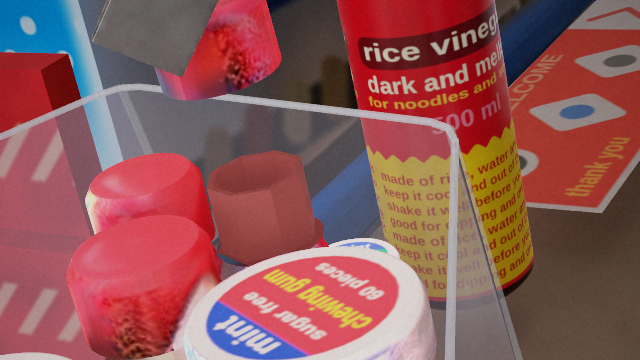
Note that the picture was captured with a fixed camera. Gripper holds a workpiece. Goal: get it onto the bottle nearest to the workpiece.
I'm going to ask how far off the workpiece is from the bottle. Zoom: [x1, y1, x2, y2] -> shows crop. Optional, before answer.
[120, 0, 390, 270]
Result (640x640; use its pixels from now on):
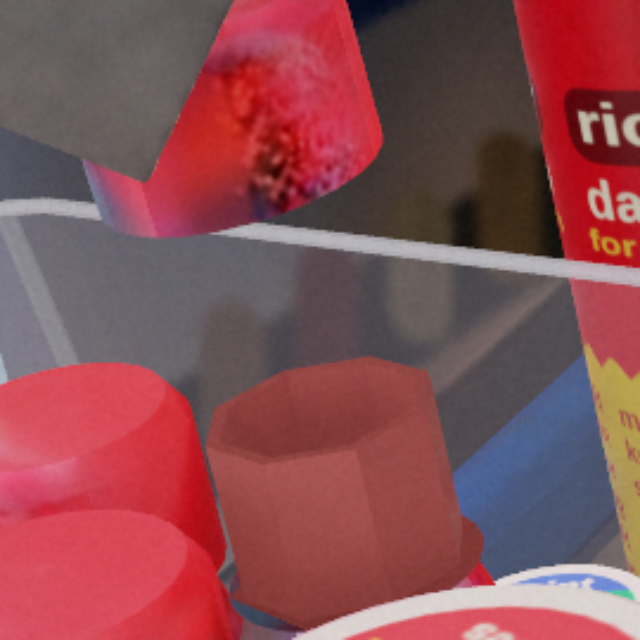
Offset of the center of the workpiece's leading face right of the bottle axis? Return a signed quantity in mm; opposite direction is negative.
-1.9
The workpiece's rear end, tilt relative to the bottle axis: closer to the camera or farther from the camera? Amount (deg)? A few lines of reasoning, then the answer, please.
If it were straight, the workpiece would be seen about 71° from end-on
It's seen about 70° from end-on
Its rear end leans 71 - 70 = 1° closer to the camera, so its leading end points farther from the camera
Answer: closer, 1°
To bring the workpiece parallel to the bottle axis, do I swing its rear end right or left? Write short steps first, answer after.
Leading end at (241, 175)
10 mm back along its center line: (214, 82)
If it were straight, that would be at (218, 81)
The difference has a component of 4.5 px left
At about 10.3 px/mm, that's 4.5 / 10.3 = 0.4 mm
Its rear end leans asin(0.4 / 10) = 2° that way, so its leading end points right
Answer: right
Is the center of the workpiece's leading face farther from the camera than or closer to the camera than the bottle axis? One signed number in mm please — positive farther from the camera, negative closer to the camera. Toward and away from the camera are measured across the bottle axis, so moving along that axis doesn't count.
7.5
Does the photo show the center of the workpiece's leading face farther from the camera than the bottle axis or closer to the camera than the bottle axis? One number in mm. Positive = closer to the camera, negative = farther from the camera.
-7.5
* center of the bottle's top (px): (318, 408)
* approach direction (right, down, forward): [0.20, 0.89, 0.41]
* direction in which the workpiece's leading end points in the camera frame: [0.24, 0.87, 0.43]
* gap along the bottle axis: 23.0 mm
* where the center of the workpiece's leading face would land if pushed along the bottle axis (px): (292, 384)
